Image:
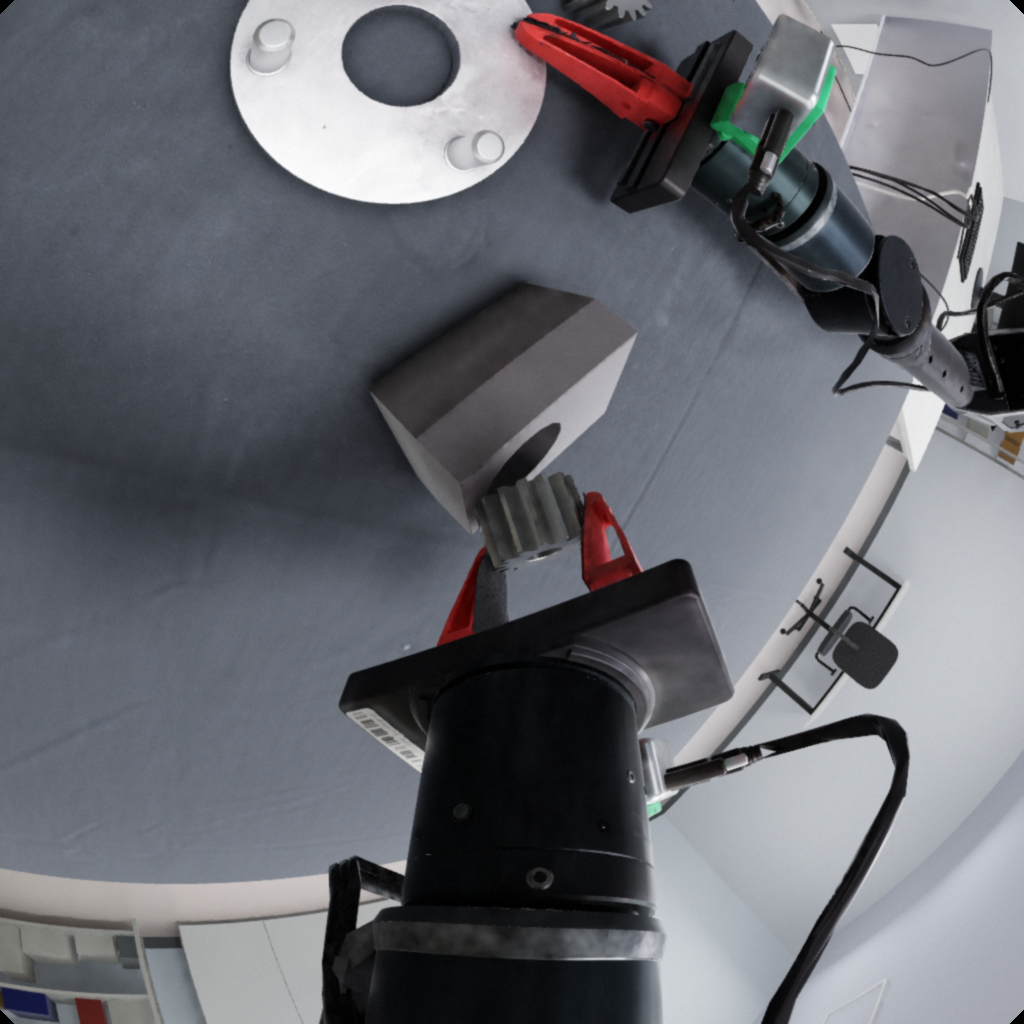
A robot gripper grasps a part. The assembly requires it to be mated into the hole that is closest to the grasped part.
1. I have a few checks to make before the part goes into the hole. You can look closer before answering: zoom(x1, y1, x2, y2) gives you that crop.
zoom(400, 380, 610, 590)
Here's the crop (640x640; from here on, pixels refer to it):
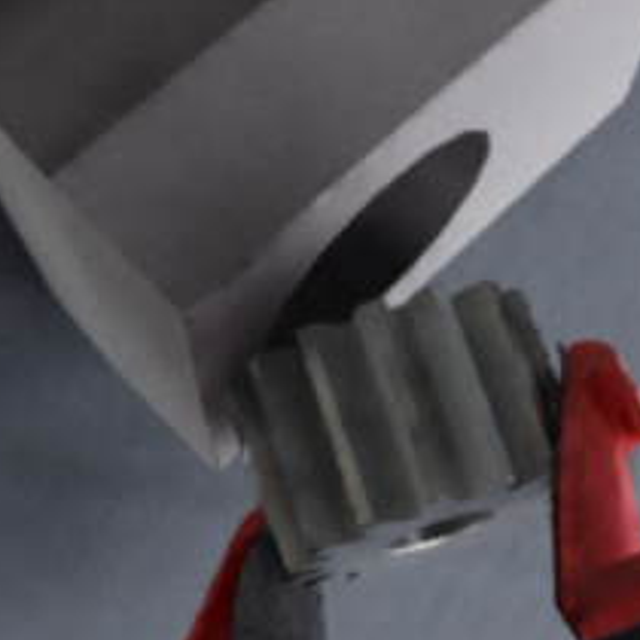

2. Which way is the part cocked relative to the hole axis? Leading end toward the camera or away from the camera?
Away

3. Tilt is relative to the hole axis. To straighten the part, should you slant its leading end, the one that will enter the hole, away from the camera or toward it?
toward

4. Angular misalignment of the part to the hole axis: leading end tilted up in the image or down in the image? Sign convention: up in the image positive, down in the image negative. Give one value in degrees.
25

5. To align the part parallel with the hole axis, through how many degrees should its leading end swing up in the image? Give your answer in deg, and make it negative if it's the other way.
-25

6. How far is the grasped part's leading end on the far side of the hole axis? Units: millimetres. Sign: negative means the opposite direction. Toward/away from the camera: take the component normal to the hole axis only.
-0.9

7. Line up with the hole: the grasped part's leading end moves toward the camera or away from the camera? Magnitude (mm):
0.9 mm away

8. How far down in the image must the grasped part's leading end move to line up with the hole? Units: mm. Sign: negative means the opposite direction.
-10.0

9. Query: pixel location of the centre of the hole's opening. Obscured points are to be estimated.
(380, 250)

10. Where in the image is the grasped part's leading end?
(376, 350)

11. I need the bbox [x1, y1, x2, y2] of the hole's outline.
[265, 130, 489, 366]

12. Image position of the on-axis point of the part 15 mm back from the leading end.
(412, 455)

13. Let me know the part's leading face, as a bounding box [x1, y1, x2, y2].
[225, 278, 525, 413]

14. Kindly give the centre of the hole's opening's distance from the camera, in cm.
20.3 cm

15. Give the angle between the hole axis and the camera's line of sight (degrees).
76

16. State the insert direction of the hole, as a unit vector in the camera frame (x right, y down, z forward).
[-0.70, -0.69, 0.19]

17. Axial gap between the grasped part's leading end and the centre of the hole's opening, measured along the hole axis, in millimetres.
9.4 mm

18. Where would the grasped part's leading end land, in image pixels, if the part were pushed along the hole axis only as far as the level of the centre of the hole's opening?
(327, 303)

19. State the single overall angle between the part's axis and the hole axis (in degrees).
27
